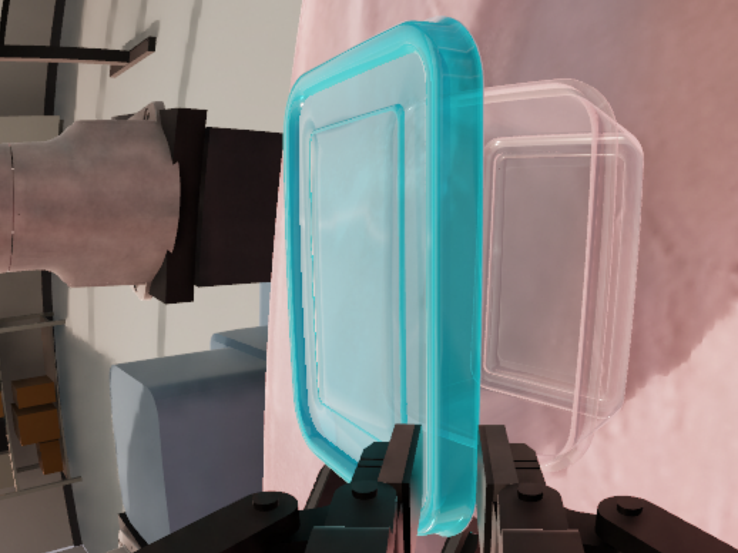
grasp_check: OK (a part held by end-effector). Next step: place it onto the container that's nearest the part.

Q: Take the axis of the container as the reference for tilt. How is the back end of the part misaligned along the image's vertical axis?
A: Tilted down

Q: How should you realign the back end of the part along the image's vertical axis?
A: Tilt it up

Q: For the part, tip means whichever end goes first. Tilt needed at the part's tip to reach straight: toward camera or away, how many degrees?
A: Away, 13°

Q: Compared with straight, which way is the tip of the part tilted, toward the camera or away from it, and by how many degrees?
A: Toward the camera, 13°
